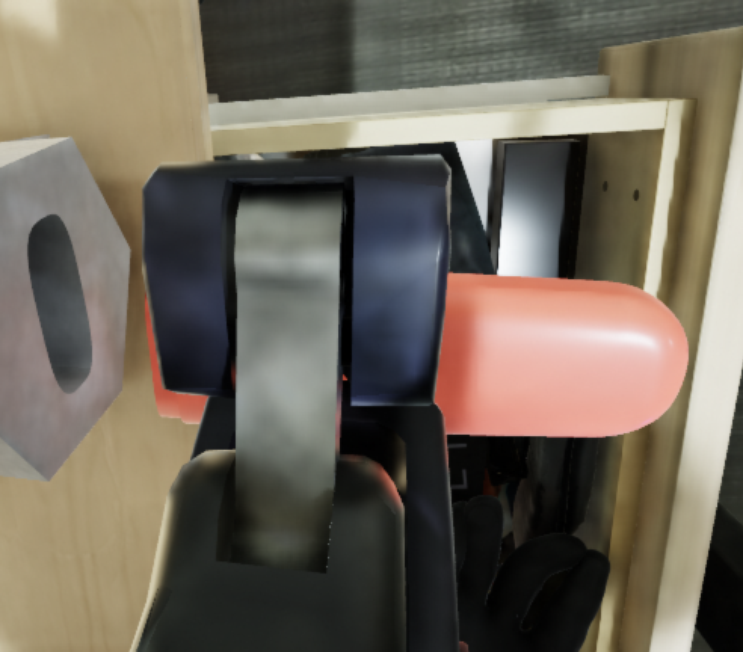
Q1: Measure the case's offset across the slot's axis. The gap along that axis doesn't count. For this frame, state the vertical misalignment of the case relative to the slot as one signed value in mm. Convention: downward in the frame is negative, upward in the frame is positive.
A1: -8.8 mm
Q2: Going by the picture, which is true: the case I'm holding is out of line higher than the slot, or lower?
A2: lower
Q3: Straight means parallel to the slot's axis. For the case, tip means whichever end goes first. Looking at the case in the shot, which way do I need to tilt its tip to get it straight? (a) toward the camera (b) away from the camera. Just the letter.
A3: b
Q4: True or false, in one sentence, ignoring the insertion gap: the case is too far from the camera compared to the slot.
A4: True, it is too far from the camera.
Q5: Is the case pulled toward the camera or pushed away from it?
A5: pushed
